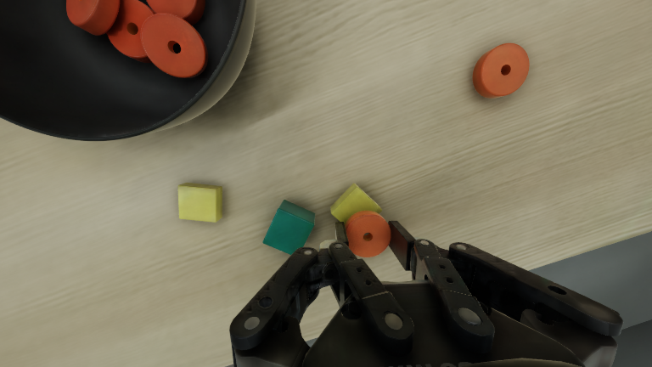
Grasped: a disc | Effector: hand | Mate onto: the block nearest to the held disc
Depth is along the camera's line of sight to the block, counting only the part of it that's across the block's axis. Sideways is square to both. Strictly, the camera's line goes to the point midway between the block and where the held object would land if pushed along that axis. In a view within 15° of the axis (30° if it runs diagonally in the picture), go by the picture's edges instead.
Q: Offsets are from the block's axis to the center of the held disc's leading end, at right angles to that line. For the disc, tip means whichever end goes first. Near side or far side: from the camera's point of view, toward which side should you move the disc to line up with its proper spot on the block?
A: Near side
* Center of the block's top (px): x=356, y=212
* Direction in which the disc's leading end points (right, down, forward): [-0.02, -0.19, 0.98]
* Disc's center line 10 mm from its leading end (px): x=368, y=236
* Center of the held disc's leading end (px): x=365, y=231
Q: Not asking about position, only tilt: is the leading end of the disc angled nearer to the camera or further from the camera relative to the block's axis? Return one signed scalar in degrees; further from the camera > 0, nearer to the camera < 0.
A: 1
